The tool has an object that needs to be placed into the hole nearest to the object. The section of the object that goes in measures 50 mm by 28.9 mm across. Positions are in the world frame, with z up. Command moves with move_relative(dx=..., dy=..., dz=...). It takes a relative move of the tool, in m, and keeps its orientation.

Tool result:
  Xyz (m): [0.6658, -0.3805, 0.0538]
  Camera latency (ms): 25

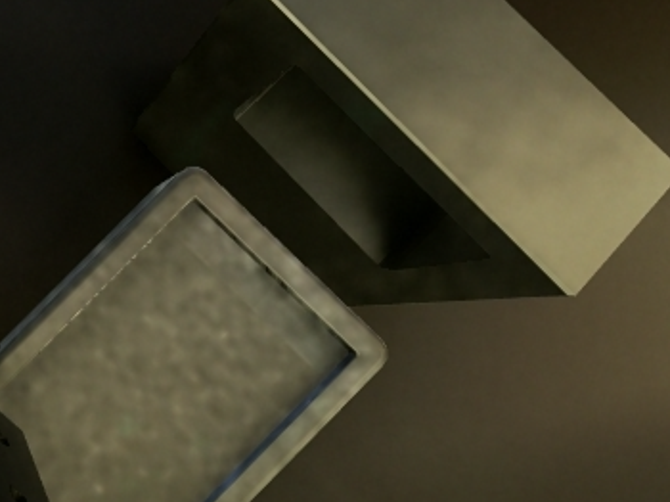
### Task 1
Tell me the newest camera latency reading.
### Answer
25 ms
